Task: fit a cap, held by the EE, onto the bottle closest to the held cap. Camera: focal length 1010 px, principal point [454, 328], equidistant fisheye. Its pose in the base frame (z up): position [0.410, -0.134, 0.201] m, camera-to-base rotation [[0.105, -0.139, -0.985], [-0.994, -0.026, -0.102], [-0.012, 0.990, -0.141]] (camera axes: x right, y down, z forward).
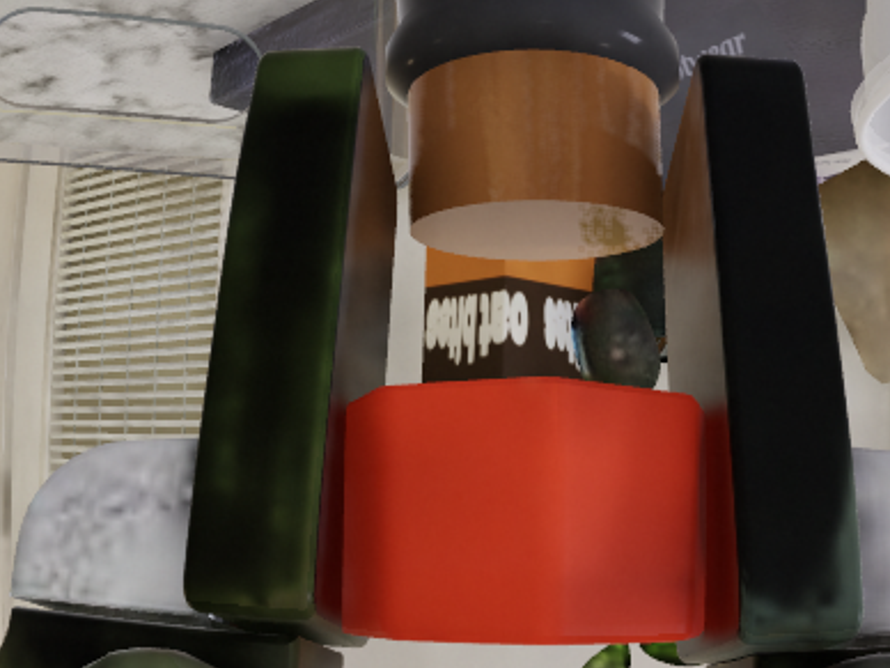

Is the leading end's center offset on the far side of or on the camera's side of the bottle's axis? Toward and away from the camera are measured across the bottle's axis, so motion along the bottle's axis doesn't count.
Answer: Camera's side
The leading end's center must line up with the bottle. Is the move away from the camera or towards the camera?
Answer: Away
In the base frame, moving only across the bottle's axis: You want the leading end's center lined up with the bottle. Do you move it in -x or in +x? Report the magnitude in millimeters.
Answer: 12.8 mm -x
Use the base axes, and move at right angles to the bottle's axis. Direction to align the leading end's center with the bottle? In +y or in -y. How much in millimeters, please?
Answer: 3.2 mm -y
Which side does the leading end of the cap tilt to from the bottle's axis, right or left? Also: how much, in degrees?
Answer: 0°
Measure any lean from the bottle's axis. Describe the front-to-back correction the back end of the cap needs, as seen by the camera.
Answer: Leaning away from the camera
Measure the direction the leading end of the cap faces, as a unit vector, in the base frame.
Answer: [-0.13, -0.03, -0.99]
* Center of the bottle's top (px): [536, 234]
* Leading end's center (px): [524, 418]
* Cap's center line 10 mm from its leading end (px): [522, 574]
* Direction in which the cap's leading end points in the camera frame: [0.02, -0.96, 0.27]
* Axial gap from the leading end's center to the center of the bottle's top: 15.2 mm
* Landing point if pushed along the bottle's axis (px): [524, 188]
